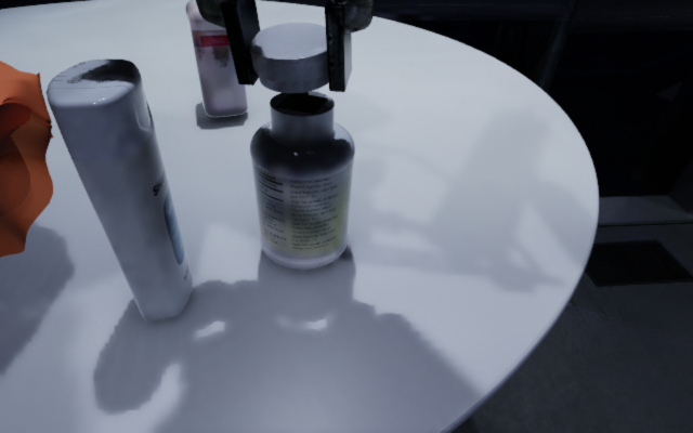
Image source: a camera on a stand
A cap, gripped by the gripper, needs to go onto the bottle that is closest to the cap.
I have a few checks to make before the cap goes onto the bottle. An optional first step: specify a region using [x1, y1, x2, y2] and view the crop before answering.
[210, 0, 360, 150]
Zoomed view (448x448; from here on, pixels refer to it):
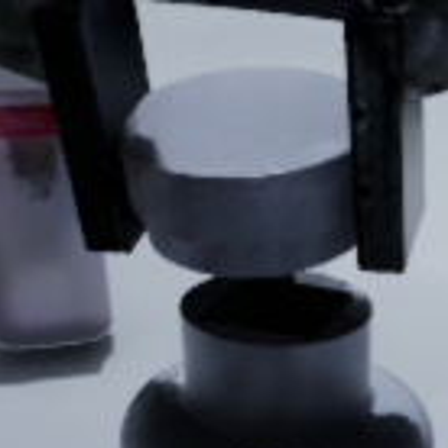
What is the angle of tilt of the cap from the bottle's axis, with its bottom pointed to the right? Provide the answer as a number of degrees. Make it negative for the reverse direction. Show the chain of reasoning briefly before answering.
Bottom at x=260, y=219
10 mm back along its center line: x=253, y=159
If it were straight, that would be at x=259, y=155
The difference has a component of 5.9 px to the left
At about 6.47 px/mm, that's 5.9 / 6.47 = 0.9 mm
Its rear end leans asin(0.9 / 10) = 5° that way, so its bottom points to the right
Answer: 5
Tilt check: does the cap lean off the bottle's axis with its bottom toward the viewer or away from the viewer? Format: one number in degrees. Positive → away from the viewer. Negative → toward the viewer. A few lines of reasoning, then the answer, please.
Bottom at x=260, y=219
10 mm back along its center line: x=253, y=159
If it were straight, that would be at x=259, y=155
The difference has a component of 2.7 px toward the viewer
At about 1.99 px/mm, that's 2.7 / 1.99 = 1.4 mm
Its rear end leans asin(1.4 / 10) = 8° that way, so its bottom points away from the viewer
Answer: 8
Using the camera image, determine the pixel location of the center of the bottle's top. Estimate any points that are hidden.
x=276, y=305
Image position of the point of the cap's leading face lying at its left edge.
x=147, y=226
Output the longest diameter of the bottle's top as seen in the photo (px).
194 px
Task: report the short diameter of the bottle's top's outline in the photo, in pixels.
78 px
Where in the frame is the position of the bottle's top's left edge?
x=178, y=304
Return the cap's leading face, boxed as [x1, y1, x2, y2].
[147, 167, 373, 277]
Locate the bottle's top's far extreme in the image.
x=275, y=268
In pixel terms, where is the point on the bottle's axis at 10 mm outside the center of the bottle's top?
x=275, y=246
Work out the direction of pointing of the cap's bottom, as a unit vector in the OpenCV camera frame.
[0.03, 0.68, 0.73]
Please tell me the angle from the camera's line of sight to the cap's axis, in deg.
63°
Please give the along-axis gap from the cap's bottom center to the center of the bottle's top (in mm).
13.8 mm
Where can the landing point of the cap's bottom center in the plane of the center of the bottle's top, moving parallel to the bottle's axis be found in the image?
x=262, y=300
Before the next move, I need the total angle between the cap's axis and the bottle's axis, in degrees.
9°
